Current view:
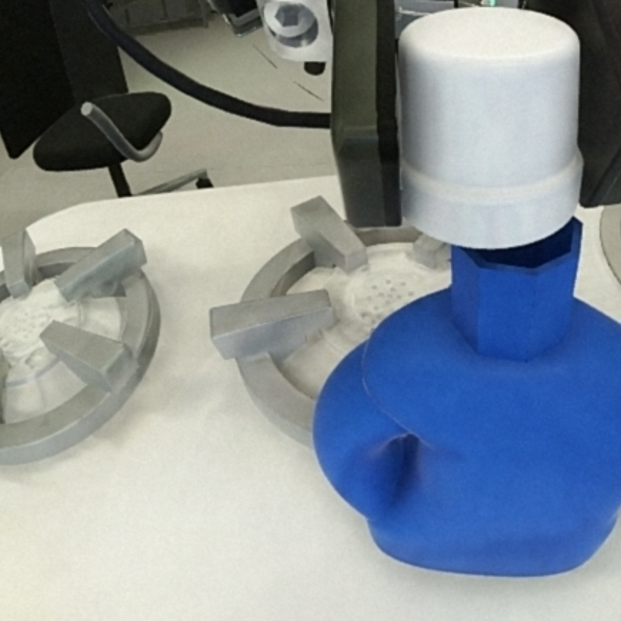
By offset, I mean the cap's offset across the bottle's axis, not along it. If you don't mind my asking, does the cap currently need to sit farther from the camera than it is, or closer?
farther
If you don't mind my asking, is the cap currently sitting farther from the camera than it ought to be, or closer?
closer
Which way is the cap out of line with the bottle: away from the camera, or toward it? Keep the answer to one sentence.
It is out of line toward the camera.
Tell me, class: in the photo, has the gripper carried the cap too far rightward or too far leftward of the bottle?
It has carried it too far leftward.
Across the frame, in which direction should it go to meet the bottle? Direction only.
right
